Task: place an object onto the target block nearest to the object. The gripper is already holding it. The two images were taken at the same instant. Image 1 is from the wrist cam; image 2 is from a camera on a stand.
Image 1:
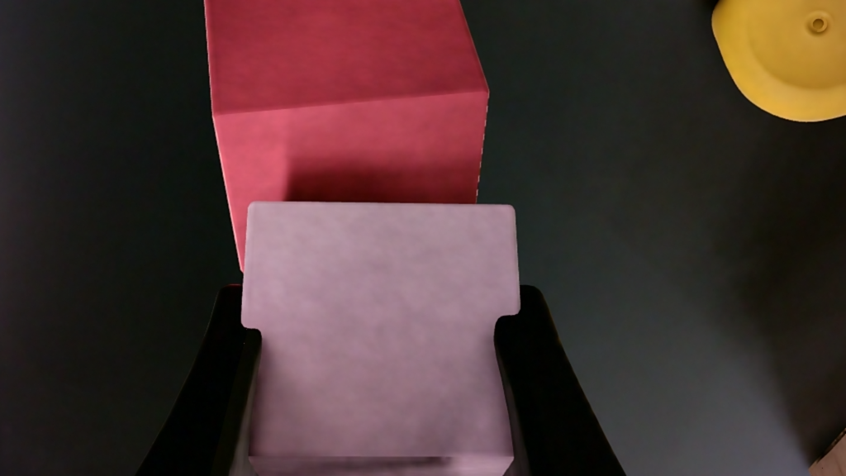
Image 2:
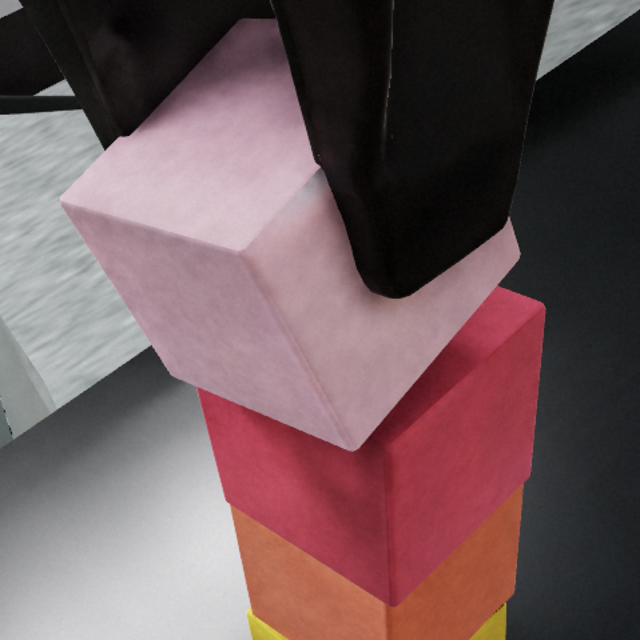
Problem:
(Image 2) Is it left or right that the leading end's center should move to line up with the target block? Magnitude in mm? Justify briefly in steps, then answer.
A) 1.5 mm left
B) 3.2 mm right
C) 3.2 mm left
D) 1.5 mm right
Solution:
Leading end at (336, 321), target block at (360, 324)
Gap along the axis ≈ 6.3 mm
Pushed straight on, it lands at (340, 357)
Its miss has a component of 23.4 px left
Scale that way ≈ 7.31 px/mm
Offset = 23.4 / 7.31 = 3.2 mm
Answer: B
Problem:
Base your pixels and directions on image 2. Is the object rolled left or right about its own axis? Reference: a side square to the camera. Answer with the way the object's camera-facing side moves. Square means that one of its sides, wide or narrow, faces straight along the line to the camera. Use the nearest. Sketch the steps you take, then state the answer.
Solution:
Across its leading end, its midline runs from (254, 414) to (415, 232)
Square to the camera, that would run from (220, 380) to (459, 258)
So it's rolled about 33° right
Answer: right
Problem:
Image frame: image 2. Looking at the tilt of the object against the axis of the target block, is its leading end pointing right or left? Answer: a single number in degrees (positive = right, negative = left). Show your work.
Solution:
Leading end at (336, 321)
30 mm back along its center line: (247, 142)
If it were straight, that would be at (316, 114)
The difference has a component of 70.4 px left
At about 8.84 px/mm, that's 70.4 / 8.84 = 8.0 mm
Its back end leans asin(8.0 / 30) = 15° that way, so its leading end points right
Answer: 15
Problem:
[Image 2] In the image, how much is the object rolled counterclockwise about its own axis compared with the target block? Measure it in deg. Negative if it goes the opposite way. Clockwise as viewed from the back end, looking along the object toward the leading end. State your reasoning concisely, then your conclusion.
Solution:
Across its leading end, its midline runs from (254, 414) to (415, 232)
Matched to the target block, that would run from (254, 414) to (415, 232)
So it's rolled about 0°
Answer: 0
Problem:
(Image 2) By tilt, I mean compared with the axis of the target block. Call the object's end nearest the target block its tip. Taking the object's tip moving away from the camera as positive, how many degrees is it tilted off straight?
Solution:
4°
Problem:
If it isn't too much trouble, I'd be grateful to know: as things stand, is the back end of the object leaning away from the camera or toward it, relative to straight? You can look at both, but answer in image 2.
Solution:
Toward
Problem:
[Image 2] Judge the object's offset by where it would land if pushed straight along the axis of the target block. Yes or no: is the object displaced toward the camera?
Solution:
Yes
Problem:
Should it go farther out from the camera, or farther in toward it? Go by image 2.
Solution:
Farther out from the camera, 6.7 mm.
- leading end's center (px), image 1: (379, 253)
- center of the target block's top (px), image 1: (357, 191)
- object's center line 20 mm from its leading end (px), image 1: (378, 386)
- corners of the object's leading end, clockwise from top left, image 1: (245, 198), (515, 201), (484, 296), (267, 295)
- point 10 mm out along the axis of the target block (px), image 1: (366, 245)
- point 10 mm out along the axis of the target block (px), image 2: (356, 266)
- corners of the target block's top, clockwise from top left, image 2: (182, 346), (343, 225), (552, 301), (382, 451)
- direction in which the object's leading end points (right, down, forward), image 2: [0.47, 0.59, 0.66]
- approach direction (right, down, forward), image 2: [0.21, 0.69, 0.69]
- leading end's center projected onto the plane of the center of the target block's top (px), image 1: (373, 219)
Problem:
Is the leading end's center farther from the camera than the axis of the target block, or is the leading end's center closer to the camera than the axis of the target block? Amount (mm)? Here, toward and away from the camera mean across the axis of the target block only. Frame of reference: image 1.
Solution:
7.3 mm farther
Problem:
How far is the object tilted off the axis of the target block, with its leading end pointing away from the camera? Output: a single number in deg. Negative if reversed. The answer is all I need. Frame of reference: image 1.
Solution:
-13
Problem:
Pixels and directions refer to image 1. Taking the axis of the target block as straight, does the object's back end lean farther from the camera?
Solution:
yes
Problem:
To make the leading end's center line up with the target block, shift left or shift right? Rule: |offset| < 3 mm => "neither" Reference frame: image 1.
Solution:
neither
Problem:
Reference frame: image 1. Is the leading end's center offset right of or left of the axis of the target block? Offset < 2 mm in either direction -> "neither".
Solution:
neither
